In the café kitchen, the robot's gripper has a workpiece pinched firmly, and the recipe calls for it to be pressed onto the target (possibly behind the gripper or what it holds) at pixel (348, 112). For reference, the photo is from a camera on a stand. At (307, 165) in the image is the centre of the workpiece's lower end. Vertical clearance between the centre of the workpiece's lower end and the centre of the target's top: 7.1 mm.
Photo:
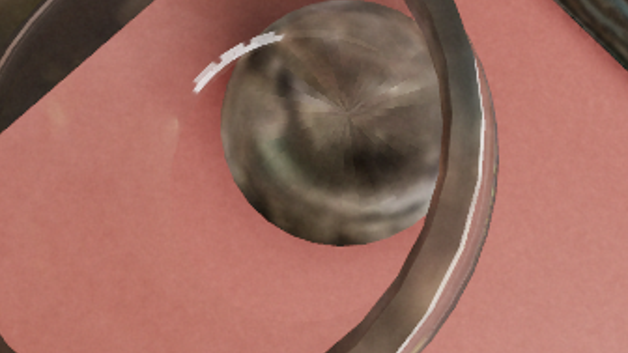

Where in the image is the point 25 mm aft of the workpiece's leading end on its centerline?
(277, 153)
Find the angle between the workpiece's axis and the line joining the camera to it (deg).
14
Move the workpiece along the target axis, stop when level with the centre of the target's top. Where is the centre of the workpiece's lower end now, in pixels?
(310, 165)
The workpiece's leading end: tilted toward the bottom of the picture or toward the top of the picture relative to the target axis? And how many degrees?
6° down
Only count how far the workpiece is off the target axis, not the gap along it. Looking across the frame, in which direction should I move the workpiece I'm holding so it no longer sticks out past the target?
To the right.
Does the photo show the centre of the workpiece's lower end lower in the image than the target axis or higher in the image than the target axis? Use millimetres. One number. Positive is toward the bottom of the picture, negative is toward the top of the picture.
14.0
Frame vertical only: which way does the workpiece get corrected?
Toward the top
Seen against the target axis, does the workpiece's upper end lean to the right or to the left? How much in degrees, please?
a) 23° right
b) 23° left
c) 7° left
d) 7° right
c
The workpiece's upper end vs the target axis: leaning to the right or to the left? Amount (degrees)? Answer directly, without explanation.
7° left
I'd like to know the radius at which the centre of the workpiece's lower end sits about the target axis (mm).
17.0
